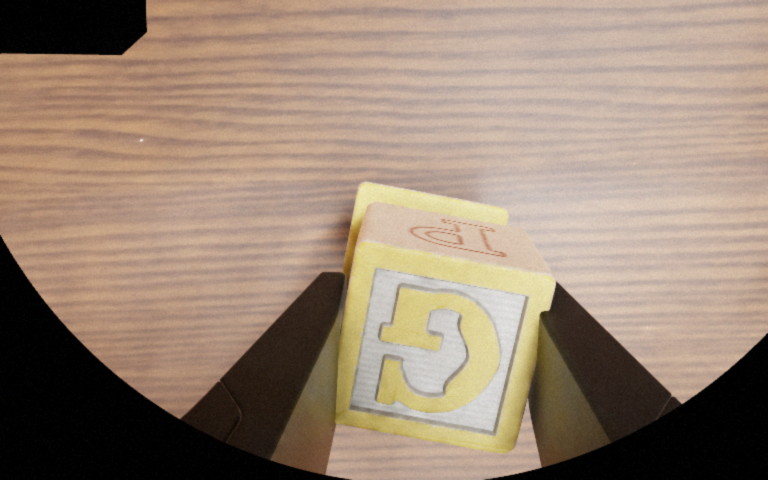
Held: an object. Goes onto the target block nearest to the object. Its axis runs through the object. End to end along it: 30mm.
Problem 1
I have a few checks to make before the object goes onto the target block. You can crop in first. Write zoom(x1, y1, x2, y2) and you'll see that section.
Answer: zoom(290, 100, 630, 440)
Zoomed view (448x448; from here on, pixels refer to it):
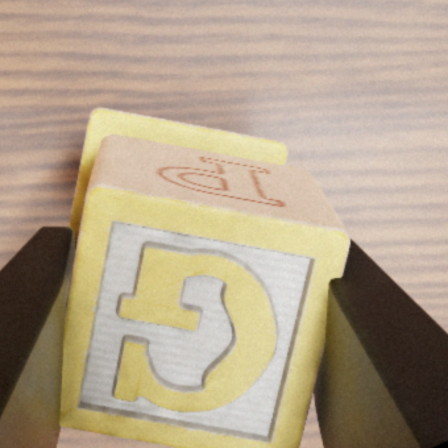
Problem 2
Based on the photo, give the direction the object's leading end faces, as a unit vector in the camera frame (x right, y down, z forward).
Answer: [0.03, -0.24, 0.97]
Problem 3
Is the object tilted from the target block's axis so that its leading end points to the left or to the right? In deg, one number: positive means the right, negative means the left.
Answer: 1
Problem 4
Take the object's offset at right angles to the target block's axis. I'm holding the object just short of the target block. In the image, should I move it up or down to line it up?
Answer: up
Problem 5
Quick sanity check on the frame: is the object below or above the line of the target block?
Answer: Below
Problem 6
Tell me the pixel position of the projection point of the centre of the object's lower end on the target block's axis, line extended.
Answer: (172, 226)
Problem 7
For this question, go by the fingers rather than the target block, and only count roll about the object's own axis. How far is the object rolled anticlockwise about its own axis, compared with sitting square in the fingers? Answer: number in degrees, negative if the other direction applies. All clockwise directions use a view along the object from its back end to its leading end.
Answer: -9
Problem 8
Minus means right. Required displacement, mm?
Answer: 2 mm
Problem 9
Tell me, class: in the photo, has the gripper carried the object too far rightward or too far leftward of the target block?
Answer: It has carried it too far rightward.
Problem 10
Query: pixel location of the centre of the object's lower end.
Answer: (187, 251)
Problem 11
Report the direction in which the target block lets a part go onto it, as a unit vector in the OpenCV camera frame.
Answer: [0.02, -0.03, 1.00]
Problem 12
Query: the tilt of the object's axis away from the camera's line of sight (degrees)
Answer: 18
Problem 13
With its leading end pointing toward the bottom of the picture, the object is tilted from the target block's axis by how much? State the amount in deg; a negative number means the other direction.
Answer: -12
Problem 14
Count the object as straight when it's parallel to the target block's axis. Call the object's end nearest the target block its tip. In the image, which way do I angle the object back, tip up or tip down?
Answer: Tip down
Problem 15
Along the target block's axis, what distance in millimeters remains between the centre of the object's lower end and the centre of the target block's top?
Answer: Unclear when looking along the axis: about 0 to 9 mm. A look from the side would settle it.
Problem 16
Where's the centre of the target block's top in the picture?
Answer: (171, 223)
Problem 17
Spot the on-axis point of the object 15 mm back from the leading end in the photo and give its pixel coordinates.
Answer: (190, 287)
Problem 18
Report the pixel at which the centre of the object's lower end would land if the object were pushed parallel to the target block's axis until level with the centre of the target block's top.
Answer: (186, 247)
